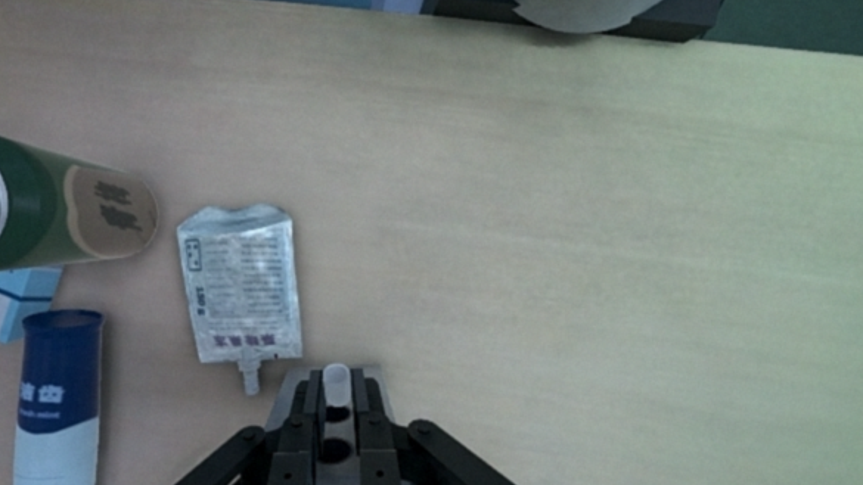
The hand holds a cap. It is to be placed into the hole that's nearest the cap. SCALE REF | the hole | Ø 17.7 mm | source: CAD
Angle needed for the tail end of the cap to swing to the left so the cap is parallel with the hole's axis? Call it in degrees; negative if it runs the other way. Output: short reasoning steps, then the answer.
Leading end at [338, 397]
10 mm back along its center line: [337, 384]
If it were straight, that would be at [337, 379]
The difference has a component of 0.4 px to the left
At about 1.9 px/mm, that's 0.4 / 1.9 = 0.2 mm
Its tail end leans asin(0.2 / 10) = 1° that way, so its leading end points to the right
=> -1
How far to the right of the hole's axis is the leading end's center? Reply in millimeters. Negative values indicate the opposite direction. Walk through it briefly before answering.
Leading end at [338, 397], hole at [334, 413]
Gap along the axis ≈ 13.6 mm
Pushed straight in, it lands at [340, 421]
Its miss has a component of 5.1 px to the right
Scale that way ≈ 1.82 px/mm
Offset = 5.1 / 1.82 = 2.8 mm
=> 2.8
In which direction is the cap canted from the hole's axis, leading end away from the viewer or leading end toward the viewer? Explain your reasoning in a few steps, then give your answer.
Leading end at [338, 397]
10 mm back along its center line: [337, 384]
If it were straight, that would be at [337, 379]
The difference has a component of 3.3 px toward the viewer
At about 0.83 px/mm, that's 3.3 / 0.83 = 4.0 mm
Its tail end leans asin(4.0 / 10) = 24° that way, so its leading end points away from the viewer
=> Away
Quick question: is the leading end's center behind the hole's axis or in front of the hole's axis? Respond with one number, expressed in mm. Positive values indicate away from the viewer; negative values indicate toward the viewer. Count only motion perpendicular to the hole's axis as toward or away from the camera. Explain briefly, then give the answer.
Leading end at [338, 397], hole at [334, 413]
Gap along the axis ≈ 13.6 mm
Pushed straight in, it lands at [340, 421]
Its miss has a component of 8.6 px toward the viewer
Scale that way ≈ 0.99 px/mm
Offset = 8.6 / 0.99 = 8.7 mm
=> -8.7
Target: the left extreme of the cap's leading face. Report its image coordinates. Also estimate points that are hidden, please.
[325, 398]
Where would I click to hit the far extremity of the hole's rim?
[333, 405]
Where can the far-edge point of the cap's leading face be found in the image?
[337, 386]
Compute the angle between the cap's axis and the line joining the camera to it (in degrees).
40
